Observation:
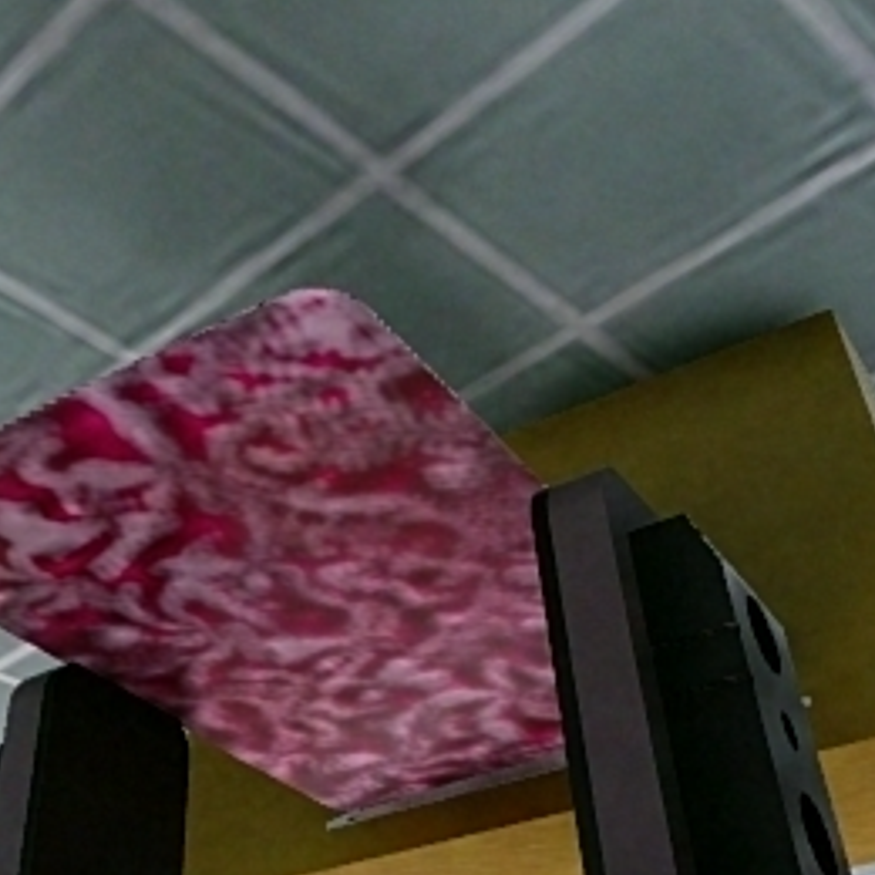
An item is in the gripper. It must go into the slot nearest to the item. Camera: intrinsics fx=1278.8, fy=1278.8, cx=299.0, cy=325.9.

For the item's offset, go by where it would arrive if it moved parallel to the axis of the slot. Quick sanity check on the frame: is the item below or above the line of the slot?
Below
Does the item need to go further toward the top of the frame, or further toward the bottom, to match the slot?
Further toward the top
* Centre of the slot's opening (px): (545, 759)
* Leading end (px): (538, 761)
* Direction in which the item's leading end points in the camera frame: [0.58, 0.54, 0.61]
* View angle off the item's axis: 33 degrees
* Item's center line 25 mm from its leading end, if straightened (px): (434, 684)
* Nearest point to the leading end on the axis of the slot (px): (540, 755)
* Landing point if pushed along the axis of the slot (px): (543, 764)
